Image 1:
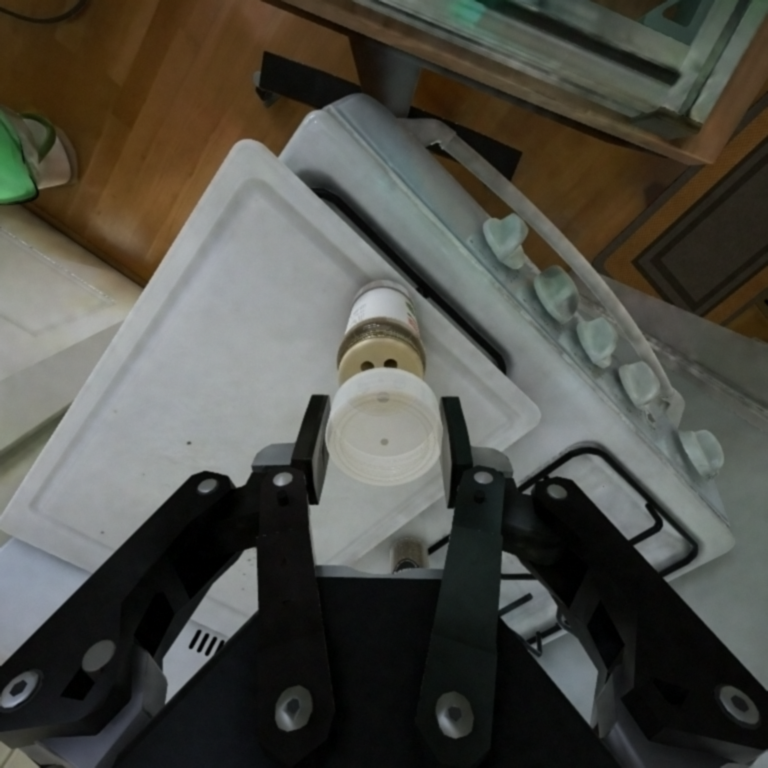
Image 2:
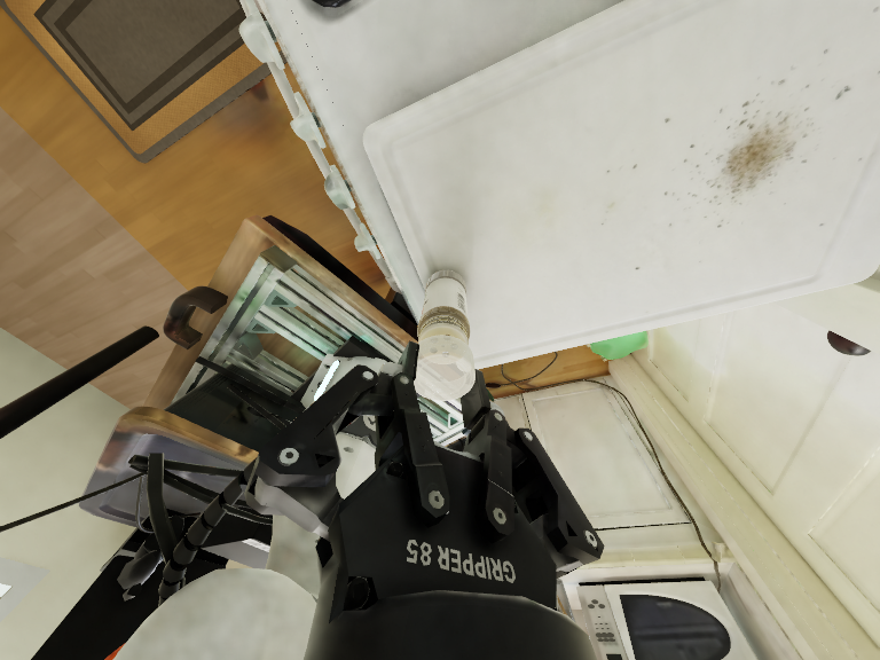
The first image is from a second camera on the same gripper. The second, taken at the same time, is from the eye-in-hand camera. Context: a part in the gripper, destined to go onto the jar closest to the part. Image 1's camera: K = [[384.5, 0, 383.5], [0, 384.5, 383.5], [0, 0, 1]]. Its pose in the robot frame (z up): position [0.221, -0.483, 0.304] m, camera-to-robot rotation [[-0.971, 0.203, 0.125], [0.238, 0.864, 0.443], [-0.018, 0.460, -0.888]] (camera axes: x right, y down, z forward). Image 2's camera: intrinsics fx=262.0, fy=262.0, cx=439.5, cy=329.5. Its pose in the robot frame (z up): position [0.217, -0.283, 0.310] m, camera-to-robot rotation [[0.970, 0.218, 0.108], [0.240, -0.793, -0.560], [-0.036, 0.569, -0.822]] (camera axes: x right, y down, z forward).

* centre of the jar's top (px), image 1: [380, 380]
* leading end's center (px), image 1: [385, 415]
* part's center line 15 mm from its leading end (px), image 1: [384, 437]
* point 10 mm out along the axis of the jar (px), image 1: [380, 391]
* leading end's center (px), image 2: [442, 360]
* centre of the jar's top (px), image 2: [443, 346]
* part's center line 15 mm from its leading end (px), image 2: [441, 375]
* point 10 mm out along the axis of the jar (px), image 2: [442, 354]
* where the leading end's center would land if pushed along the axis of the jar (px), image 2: [443, 341]
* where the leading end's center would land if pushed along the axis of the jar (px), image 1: [385, 389]
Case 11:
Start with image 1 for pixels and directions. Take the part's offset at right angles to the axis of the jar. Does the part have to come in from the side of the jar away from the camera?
Yes
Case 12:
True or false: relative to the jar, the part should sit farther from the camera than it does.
False
